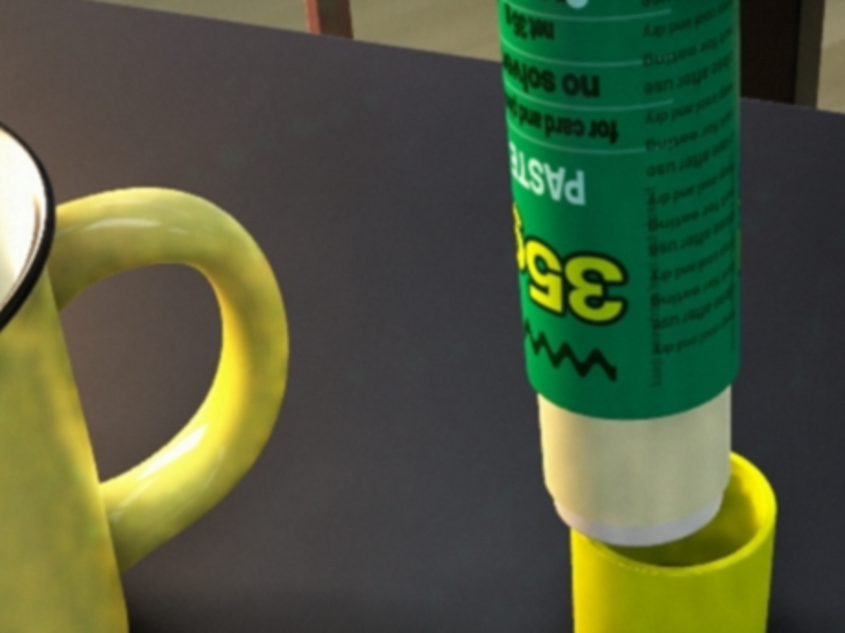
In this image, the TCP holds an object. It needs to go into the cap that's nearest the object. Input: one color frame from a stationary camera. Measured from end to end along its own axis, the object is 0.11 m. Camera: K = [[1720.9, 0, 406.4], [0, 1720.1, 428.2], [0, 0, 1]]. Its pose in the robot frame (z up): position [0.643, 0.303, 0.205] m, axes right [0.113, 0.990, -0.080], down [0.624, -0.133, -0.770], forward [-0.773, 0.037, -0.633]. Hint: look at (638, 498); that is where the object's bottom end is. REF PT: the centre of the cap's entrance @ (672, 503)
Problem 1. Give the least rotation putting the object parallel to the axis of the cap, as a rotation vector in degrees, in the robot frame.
[-1, 6, 0]

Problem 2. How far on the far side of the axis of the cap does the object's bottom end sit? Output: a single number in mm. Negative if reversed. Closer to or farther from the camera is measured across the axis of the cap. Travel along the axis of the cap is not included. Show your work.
Leading end at (638, 498), cap at (672, 503)
Gap along the axis ≈ 3.7 mm
Pushed straight in, it lands at (637, 516)
Its miss has a component of 14.2 px nearer to the camera
Scale that way ≈ 4.49 px/mm
Offset = 14.2 / 4.49 = 3.2 mm
Answer: -3.2

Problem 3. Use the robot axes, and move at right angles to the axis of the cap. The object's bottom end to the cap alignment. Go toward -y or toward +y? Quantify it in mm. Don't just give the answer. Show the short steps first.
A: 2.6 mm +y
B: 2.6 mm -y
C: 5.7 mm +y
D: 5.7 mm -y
Move to the right ≈ 5.1 mm, along [0.23, 0.97, 0.00]
Move further from the camera ≈ 3.2 mm, along [-0.97, 0.23, 0.00]
y: 5.1 × 0.97 + 3.2 × 0.23 = 5.7 mm
Answer: C

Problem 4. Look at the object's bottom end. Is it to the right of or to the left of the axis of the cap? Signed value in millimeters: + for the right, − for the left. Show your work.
Leading end at (638, 498), cap at (672, 503)
Gap along the axis ≈ 3.7 mm
Pushed straight in, it lands at (637, 516)
Its miss has a component of 34.0 px to the left
Scale that way ≈ 6.74 px/mm
Offset = 34.0 / 6.74 = 5.0 mm
Answer: -5.0

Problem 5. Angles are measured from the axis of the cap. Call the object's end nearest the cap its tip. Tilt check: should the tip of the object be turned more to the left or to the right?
left

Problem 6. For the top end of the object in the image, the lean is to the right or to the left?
left

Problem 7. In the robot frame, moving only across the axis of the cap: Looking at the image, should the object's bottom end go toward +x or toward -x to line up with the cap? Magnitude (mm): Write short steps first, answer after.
Move to the right ≈ 5.1 mm, along [0.23, 0.97, 0.00]
Move further from the camera ≈ 3.2 mm, along [-0.97, 0.23, 0.00]
x: 5.1 × 0.23 + 3.2 × -0.97 = -1.9 mm
Answer: -x, 1.9 mm

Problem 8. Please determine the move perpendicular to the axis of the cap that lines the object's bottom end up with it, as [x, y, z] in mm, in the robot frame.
[-1.9, 5.6, 0.0]

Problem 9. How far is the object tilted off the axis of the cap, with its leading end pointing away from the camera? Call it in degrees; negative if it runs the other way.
-6

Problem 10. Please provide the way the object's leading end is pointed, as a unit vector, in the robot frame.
[0.11, 0.01, -0.99]

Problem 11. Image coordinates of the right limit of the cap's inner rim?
(766, 505)

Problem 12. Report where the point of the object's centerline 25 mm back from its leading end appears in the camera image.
(632, 354)

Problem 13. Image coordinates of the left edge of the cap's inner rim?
(579, 501)

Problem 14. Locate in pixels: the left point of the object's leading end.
(554, 499)

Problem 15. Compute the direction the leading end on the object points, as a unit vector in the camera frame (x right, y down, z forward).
[0.11, 0.83, 0.54]

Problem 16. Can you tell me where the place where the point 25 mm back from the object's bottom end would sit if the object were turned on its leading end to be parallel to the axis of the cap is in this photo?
(638, 364)

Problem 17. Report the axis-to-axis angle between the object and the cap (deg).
6°
